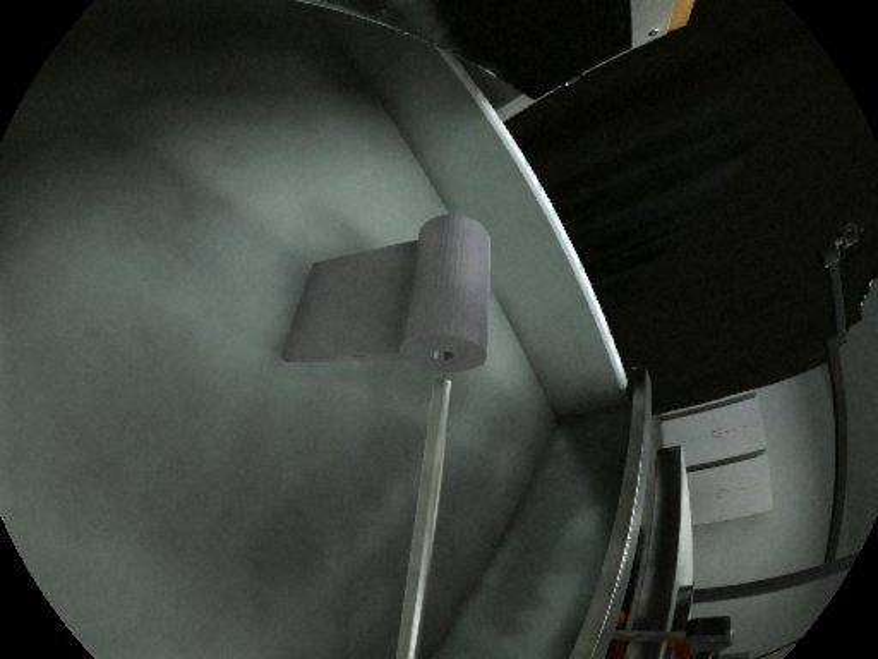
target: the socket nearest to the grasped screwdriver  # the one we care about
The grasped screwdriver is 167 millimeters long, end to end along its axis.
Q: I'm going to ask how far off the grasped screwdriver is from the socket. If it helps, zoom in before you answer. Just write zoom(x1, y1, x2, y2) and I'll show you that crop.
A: zoom(340, 310, 520, 490)
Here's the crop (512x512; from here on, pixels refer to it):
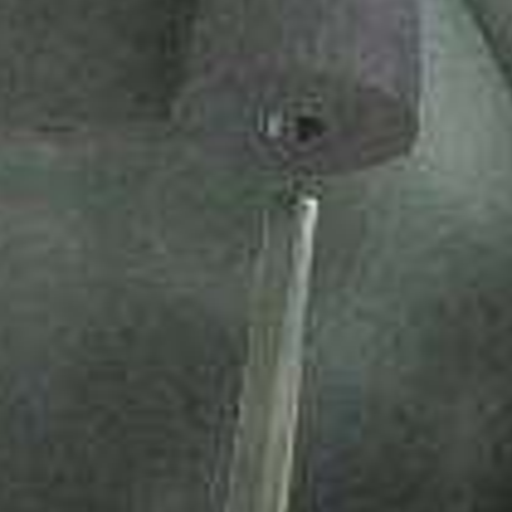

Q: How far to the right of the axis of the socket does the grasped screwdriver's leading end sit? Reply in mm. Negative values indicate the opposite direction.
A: 1

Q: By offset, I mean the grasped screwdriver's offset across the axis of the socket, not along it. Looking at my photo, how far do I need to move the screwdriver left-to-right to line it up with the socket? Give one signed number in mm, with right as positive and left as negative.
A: -1 mm

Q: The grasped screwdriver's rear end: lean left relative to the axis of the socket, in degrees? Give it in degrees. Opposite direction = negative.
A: 1

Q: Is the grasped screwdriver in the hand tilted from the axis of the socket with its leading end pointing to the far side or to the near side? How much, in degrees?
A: 0 deg

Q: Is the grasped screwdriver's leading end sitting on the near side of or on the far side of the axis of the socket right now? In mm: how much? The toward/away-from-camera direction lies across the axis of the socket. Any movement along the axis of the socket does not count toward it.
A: Near side, 2 mm

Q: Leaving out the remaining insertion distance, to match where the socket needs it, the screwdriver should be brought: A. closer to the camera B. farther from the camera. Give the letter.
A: B

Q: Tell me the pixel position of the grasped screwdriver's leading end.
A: [297, 196]

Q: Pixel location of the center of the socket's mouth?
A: [293, 127]

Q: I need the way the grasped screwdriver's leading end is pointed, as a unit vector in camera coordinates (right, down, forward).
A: [0.12, -0.87, 0.48]

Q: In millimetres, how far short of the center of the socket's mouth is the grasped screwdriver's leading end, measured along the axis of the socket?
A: 7 mm

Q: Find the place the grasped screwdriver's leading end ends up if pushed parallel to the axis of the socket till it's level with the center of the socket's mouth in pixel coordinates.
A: [304, 120]
